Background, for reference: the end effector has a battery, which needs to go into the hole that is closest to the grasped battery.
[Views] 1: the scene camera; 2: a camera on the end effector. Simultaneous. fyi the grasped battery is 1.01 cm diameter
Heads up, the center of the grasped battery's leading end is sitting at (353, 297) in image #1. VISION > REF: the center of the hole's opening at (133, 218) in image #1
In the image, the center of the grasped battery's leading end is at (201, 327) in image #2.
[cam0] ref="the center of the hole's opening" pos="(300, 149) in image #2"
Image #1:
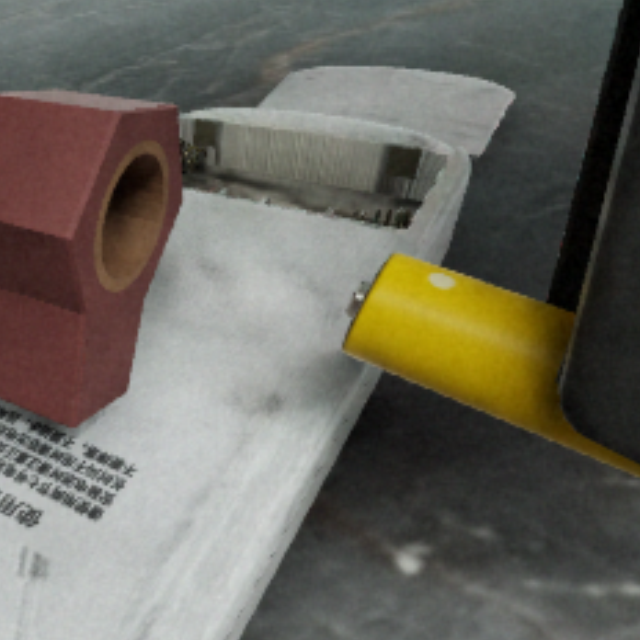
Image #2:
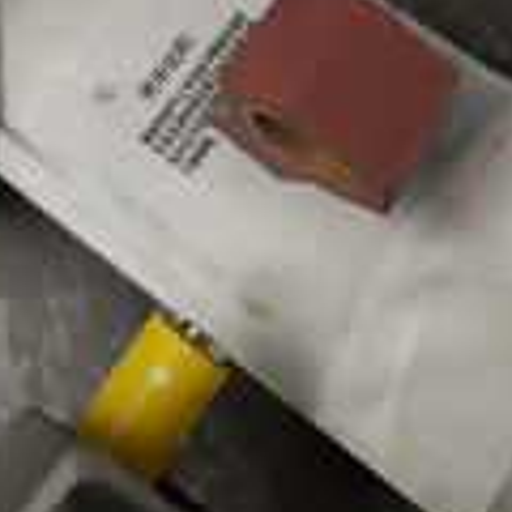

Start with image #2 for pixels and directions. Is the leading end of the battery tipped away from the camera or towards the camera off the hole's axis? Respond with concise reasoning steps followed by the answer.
If it were straight, the battery would be seen about 89° from end-on
It's seen about 97° from end-on
Its back end leans 97 - 89 = 8° away from the camera, so its leading end points towards the camera
=> Towards

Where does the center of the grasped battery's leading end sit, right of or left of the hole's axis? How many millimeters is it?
Right, 2.1 mm

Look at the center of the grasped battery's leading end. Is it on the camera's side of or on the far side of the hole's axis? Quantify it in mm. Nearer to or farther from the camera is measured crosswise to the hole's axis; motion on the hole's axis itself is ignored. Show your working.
Image #2: leading end at (201, 327), hole at (300, 149)
Image #1: leading end at (353, 297), hole at (133, 218)
Let g be the gap along the axis, d the offset away from image #2's camera, and s the offset to the right in image #2
s ≈ 2.1 mm
In image #2 it looks 21.8 mm out along the axis: 0.98 g + 0.22 d = 21.8
In image #1 it looks 2.6 mm across the axis (down is positive): 0.86 d - 0.51 s = 2.6
Solving: g = 21.3 mm, d = 4.3 mm
=> Far side, 4.3 mm
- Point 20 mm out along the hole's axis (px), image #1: (338, 264)
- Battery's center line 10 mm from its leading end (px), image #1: (472, 342)
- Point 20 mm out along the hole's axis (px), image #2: (194, 302)
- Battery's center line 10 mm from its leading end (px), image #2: (145, 407)
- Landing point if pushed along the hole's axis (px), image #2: (311, 167)
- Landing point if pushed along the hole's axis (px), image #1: (142, 245)
